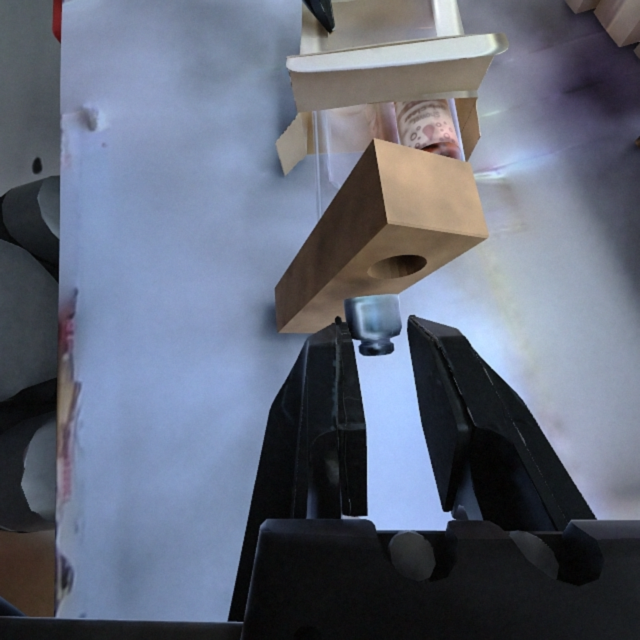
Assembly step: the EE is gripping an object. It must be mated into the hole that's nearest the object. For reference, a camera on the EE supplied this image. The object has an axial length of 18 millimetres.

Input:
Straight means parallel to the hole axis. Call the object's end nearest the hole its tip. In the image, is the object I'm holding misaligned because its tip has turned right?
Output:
Yes

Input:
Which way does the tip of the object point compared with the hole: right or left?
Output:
Right

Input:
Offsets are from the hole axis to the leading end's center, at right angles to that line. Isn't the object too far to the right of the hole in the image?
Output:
No

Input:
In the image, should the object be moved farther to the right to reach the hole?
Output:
Yes

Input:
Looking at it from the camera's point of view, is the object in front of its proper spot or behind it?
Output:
behind

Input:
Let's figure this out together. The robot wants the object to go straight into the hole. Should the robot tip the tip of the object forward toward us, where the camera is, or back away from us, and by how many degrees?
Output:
Back away from us, 14 degrees.

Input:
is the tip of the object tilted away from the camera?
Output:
no

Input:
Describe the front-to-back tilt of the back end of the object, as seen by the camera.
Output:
Leaning away from the camera
